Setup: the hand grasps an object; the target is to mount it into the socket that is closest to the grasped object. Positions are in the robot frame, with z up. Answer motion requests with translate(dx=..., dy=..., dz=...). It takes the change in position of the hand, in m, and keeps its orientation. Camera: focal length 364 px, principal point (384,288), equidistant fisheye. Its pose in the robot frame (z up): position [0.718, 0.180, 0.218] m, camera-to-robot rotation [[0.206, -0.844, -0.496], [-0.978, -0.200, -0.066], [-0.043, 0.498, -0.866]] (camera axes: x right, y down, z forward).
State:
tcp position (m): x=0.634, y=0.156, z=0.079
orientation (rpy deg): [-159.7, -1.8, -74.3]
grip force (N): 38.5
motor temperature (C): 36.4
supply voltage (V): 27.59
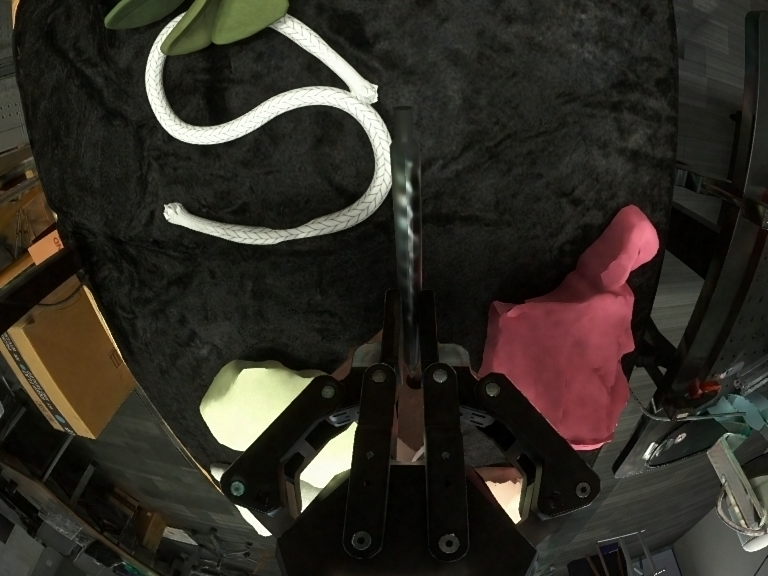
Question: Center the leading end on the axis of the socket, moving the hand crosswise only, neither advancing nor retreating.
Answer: translate(dx=0.002, dy=-0.003, dz=-0.004)
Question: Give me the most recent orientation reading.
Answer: [-159.7, -1.8, -74.3]
